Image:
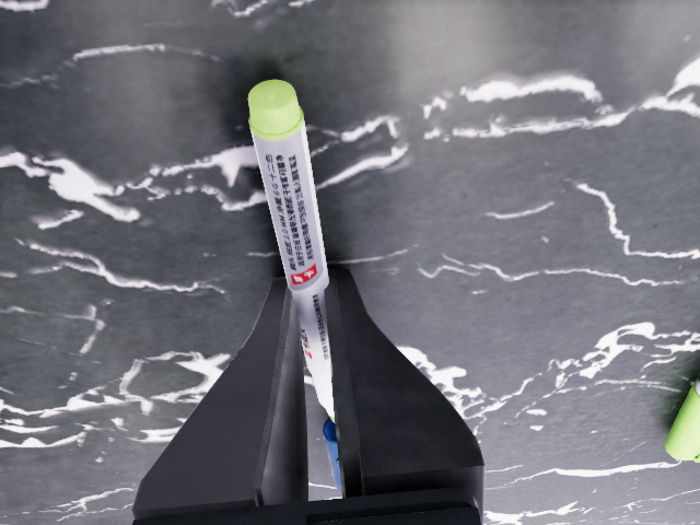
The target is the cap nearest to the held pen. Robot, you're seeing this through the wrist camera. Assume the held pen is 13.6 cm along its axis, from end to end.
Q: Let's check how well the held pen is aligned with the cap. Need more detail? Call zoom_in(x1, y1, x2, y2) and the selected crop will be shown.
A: zoom_in(280, 360, 390, 470)
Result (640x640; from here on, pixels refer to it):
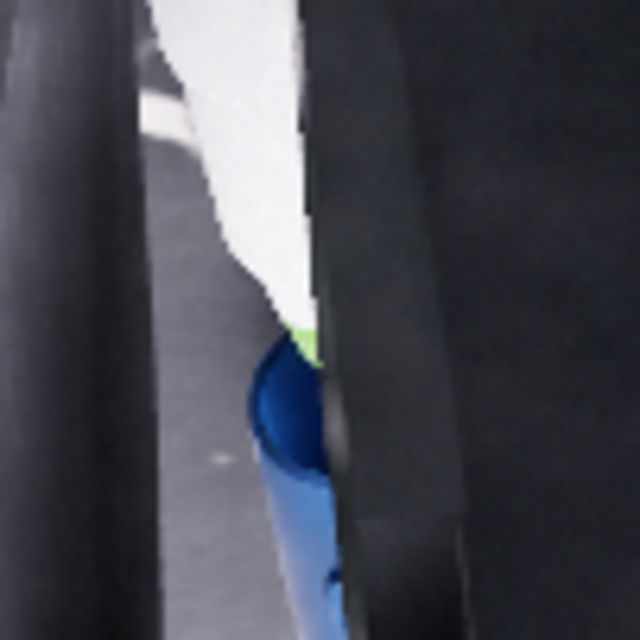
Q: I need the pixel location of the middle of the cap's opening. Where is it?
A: (344, 397)
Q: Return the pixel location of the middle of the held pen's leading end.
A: (324, 358)
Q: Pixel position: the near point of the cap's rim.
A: (362, 473)
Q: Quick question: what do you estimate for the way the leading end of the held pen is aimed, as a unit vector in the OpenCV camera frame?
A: [0.08, 0.61, 0.79]
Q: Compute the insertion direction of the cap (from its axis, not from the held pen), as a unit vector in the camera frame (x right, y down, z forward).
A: [0.09, 0.62, 0.78]
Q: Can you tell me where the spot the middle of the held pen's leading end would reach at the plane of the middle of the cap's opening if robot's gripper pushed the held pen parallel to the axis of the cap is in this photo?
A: (325, 360)
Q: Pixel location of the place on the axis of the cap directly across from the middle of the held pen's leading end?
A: (344, 396)
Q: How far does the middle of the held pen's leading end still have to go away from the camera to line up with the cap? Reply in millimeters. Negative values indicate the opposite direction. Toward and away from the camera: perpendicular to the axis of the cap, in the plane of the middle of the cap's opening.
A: -2.5
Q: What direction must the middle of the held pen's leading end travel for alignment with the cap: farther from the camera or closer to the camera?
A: Closer
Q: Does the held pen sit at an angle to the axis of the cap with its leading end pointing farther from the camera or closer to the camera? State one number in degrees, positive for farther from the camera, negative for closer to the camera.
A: 2
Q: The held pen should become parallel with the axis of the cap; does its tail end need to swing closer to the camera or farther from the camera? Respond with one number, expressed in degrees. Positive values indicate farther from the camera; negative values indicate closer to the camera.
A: 2
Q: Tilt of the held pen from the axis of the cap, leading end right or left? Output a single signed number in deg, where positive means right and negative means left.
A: -1
